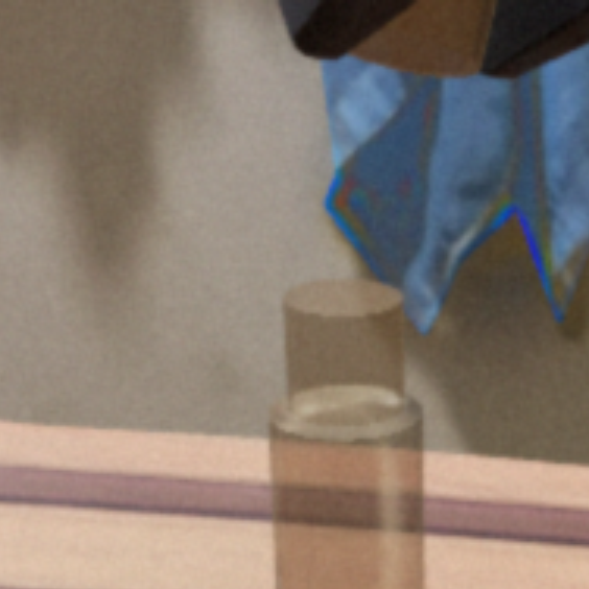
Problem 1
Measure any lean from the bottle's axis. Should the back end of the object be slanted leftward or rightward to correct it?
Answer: It should be slanted leftward.
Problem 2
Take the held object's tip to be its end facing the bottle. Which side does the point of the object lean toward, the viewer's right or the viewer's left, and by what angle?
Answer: The viewer's left, 13°
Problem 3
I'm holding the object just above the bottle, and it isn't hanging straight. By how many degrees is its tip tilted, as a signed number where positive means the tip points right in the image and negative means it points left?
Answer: -13°
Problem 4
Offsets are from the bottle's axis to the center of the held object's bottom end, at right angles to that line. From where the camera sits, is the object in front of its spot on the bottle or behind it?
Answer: in front
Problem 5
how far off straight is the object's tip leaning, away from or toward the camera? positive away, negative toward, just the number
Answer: +2°
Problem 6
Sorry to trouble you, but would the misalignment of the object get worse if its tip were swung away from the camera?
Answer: Yes
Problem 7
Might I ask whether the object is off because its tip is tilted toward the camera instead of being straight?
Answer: No
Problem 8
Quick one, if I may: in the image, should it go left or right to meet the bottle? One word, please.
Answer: left
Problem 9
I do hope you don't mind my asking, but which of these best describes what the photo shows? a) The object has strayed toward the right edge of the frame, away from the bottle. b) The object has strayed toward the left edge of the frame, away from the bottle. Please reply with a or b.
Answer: a
